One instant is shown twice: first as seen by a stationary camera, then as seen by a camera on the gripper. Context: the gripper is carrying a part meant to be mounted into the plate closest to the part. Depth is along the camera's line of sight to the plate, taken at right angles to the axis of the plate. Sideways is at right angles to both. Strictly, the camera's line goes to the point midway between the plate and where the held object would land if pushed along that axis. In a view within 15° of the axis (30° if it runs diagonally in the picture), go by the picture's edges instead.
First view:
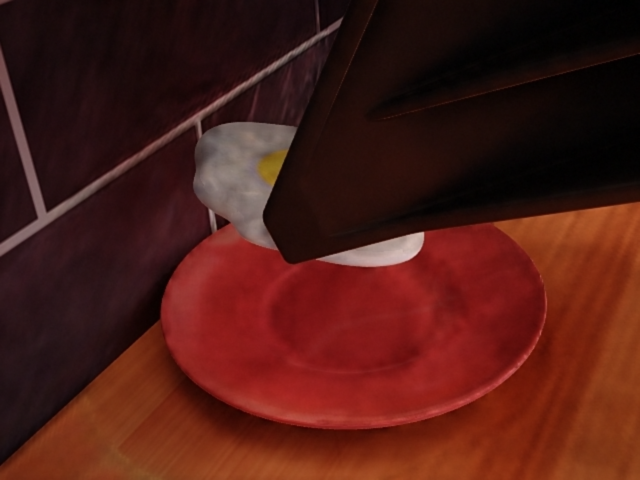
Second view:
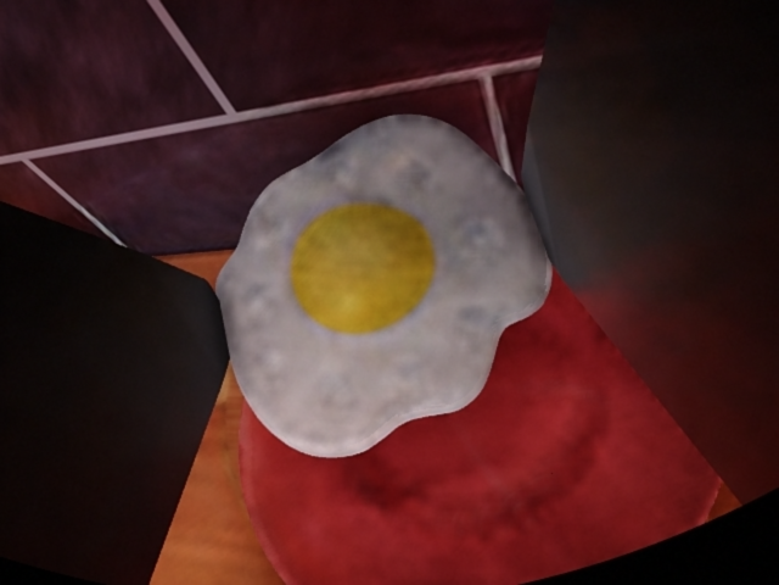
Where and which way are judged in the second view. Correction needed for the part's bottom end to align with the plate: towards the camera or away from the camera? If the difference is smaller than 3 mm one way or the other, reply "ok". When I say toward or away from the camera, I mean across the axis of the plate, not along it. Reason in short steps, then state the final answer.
The second view: lower end at [373, 278], plate at [460, 383]
The first view: lower end at [304, 198], plate at [353, 284]
Let g be the gap along the axis, d the offset away from the second view's camera, and s the offset to the right in the second view
s ≈ -3.9 mm
In the second view it looks 22.6 mm out along the axis: 0.47 g + 0.88 d + 0.03 s = 22.6
In the first view it looks 20.3 mm out along the axis: 0.82 g - 0.06 d + 0.58 s = 20.3
Solving: g = 28.3 mm, d = 10.7 mm
Final answer: towards
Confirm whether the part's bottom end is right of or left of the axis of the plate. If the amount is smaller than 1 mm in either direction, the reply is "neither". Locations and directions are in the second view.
left
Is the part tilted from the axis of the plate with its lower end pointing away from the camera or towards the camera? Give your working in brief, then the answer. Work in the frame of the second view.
Lower end at [373, 278]
10 mm back along its center line: [358, 256]
If it were straight, that would be at [351, 243]
The difference has a component of 13.2 px towards the camera
At about 4.6 px/mm, that's 13.2 / 4.6 = 2.9 mm
Its rear end leans asin(2.9 / 10) = 17° that way, so its lower end points away from the camera
Final answer: away
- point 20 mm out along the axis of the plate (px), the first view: [350, 216]
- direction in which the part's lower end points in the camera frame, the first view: [-0.22, 0.83, 0.51]
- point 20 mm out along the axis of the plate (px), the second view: [433, 334]
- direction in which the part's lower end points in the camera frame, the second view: [0.21, 0.31, 0.93]
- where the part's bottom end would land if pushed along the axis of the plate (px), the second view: [420, 353]
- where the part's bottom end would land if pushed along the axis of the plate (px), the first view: [312, 298]
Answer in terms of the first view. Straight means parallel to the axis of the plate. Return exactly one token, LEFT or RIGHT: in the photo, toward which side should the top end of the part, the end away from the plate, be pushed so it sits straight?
LEFT
